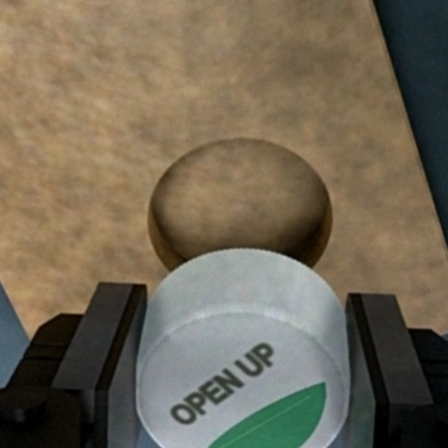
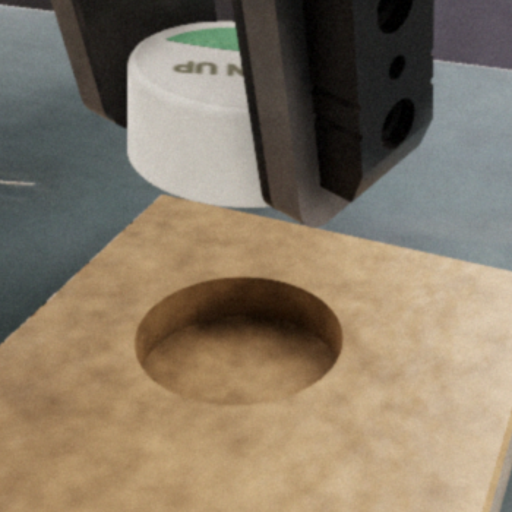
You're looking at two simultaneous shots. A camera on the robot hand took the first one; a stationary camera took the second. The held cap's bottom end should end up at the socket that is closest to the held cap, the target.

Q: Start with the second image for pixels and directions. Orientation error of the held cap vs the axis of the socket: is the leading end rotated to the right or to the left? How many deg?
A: Left, 3°
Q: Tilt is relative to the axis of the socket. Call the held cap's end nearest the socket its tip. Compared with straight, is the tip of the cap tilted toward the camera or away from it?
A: The tip is tilted 2° away from the camera.
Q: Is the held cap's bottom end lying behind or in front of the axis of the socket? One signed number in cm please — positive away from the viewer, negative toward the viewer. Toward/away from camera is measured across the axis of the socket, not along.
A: 0.1
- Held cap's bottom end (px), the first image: (245, 335)
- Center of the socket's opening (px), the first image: (240, 221)
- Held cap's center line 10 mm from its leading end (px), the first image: (242, 379)
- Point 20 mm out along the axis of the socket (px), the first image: (242, 284)
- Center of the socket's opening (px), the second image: (240, 335)
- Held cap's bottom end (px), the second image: (238, 151)
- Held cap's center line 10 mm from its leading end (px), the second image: (241, 87)
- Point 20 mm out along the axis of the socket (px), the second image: (238, 229)
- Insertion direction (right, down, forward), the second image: [-0.06, 0.85, 0.52]
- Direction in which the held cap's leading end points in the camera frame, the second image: [-0.12, 0.83, 0.54]
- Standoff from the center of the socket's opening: 3.3 cm
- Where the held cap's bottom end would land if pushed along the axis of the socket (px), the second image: (241, 333)
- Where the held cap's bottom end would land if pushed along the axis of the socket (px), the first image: (241, 223)
